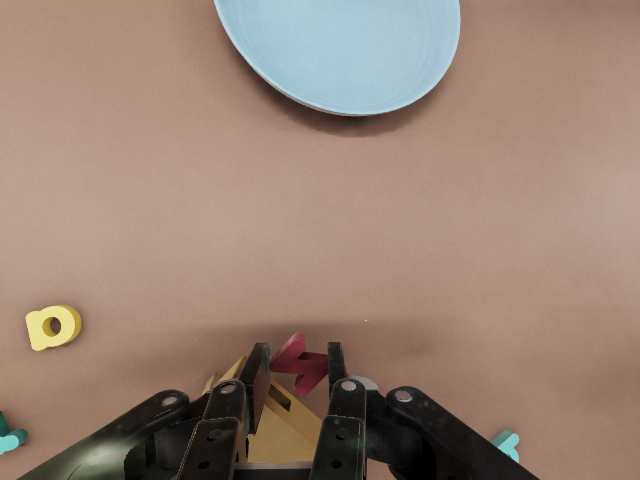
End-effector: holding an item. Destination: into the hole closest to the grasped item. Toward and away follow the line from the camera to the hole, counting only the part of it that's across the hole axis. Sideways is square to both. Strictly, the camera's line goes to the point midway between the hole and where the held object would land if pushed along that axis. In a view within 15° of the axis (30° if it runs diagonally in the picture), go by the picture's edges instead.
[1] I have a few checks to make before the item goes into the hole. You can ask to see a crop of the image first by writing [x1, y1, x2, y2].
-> [220, 330, 350, 460]
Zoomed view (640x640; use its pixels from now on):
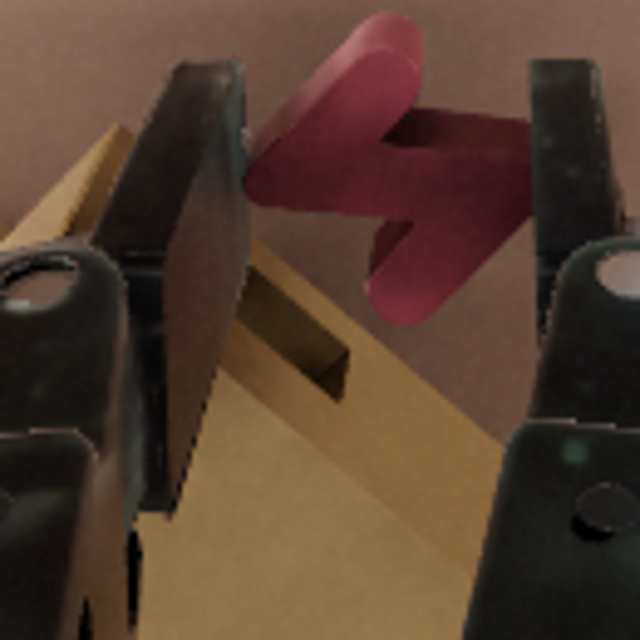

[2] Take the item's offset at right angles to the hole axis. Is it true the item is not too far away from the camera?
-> Yes

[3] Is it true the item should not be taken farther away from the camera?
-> No

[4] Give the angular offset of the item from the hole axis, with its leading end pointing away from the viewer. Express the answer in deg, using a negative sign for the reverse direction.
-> -0.9

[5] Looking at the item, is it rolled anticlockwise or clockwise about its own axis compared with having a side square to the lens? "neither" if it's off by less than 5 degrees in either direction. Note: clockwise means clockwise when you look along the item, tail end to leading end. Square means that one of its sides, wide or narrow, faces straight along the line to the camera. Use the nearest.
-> anticlockwise

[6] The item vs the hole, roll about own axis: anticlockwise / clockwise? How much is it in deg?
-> anticlockwise, 0.6 degrees

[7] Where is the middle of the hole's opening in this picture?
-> [261, 305]

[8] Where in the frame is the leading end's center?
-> [323, 242]

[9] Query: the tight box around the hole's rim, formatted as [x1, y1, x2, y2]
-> [165, 209, 351, 406]

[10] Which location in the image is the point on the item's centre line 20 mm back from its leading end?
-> [454, 107]

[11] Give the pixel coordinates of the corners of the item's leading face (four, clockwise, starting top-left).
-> [246, 151], [408, 285], [403, 336], [232, 195]

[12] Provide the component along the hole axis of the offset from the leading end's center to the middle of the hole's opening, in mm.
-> 15.6 mm

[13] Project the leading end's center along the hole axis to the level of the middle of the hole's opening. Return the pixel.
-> [223, 342]

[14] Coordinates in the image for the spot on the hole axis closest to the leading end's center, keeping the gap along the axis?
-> [355, 210]

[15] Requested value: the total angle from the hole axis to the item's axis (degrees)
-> 1.1 degrees
